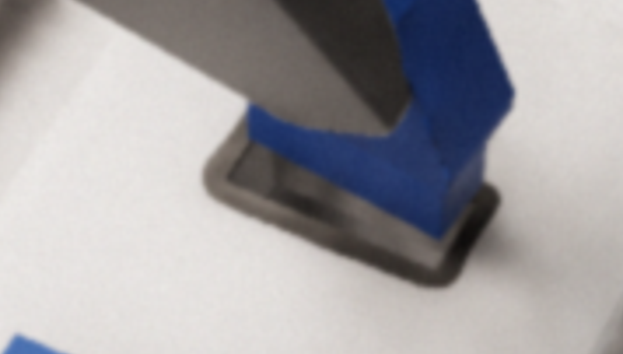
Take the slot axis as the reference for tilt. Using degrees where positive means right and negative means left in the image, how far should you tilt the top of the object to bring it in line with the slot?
-2.5°
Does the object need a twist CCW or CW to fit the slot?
It needs a 4.8° twist CCW.
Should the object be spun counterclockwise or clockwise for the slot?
Counterclockwise
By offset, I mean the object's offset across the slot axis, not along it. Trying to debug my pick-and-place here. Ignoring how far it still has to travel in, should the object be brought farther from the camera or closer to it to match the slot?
Closer
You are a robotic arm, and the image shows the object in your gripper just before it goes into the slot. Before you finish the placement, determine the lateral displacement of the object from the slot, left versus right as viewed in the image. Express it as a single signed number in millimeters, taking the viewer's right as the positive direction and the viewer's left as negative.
+1 mm
